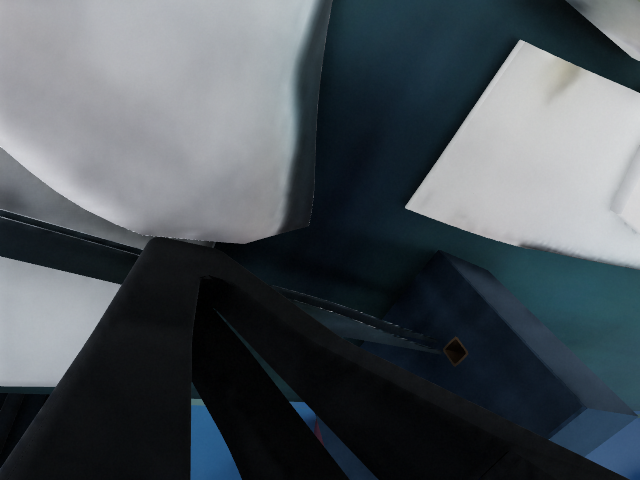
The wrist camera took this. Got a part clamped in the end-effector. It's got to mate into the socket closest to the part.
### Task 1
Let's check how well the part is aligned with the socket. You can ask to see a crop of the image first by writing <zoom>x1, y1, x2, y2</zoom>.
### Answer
<zoom>340, 280, 490, 430</zoom>
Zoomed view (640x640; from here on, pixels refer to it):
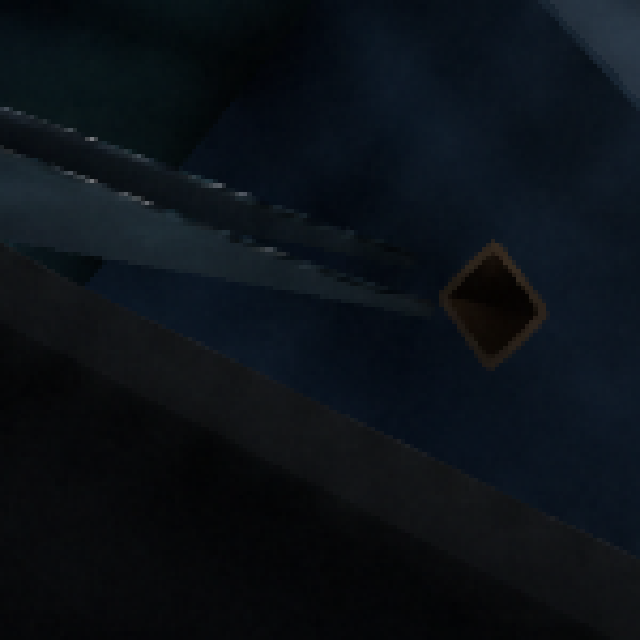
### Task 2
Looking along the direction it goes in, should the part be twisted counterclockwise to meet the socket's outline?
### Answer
Yes.
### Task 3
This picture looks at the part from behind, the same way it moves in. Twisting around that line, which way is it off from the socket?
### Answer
Clockwise.
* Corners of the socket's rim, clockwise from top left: [492, 247], [540, 311], [490, 363], [446, 298]
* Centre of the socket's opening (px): [491, 304]
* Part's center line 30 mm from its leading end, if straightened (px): [94, 207]
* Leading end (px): [420, 284]
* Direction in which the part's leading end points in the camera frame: [0.82, 0.31, 0.48]
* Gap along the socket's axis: 2.1 mm
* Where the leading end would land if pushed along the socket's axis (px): [439, 288]
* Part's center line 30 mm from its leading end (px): [95, 199]
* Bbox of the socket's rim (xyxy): [446, 247, 540, 363]
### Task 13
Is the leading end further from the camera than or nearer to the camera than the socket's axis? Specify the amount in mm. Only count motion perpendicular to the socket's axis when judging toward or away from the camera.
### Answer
Further, 4.5 mm
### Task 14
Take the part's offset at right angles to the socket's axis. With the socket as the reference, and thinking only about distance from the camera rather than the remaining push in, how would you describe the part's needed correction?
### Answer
Closer to the camera
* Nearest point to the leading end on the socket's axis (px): [472, 300]
